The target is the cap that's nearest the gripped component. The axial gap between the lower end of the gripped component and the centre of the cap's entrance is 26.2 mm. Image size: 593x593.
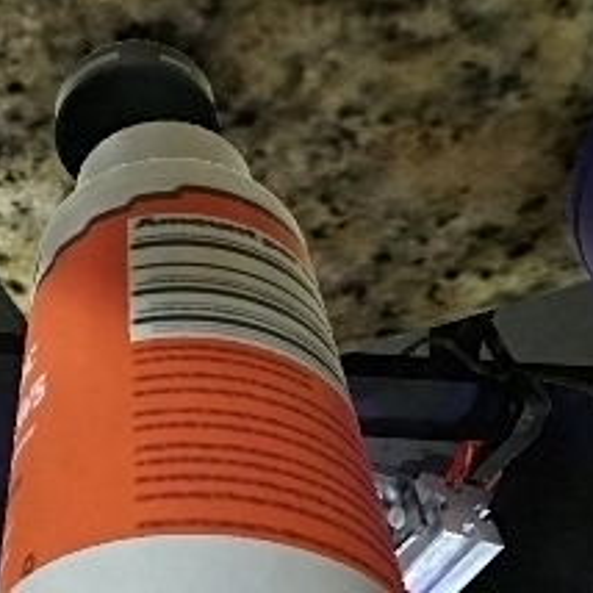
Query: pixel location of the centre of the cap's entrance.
(136, 137)
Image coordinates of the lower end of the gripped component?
(162, 193)
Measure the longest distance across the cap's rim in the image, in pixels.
156
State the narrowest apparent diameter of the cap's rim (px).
131
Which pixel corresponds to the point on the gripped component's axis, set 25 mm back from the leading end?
(169, 277)
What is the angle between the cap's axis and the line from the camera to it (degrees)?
32
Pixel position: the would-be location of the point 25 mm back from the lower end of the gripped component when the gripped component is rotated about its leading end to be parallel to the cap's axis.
(172, 272)
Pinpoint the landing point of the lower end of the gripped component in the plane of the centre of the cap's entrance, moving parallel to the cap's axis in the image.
(155, 129)
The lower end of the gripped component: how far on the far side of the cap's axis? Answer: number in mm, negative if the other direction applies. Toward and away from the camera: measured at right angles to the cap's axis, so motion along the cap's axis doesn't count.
-2
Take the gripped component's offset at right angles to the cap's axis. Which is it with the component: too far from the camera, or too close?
Too close to the camera, 2 mm.
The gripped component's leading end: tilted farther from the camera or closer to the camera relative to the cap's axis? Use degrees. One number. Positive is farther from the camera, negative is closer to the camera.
-3
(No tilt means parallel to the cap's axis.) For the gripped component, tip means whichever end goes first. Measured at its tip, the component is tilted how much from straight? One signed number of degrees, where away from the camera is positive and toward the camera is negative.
-3°
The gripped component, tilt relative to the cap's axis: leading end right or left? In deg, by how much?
1 deg right
